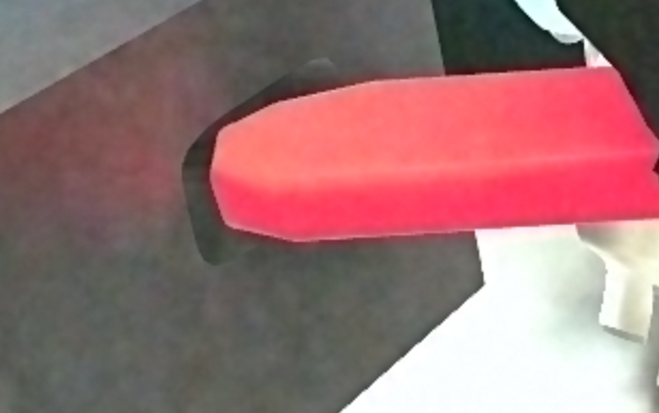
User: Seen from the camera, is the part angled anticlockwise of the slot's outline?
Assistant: Yes
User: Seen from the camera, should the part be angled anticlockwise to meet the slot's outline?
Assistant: No
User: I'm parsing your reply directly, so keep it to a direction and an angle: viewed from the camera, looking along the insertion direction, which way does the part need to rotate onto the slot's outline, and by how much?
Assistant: clockwise 5°
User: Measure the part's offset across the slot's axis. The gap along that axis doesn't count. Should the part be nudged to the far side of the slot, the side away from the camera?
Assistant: Yes
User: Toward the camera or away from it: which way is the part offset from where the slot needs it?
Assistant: Toward
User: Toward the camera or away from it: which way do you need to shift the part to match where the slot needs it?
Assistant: Away
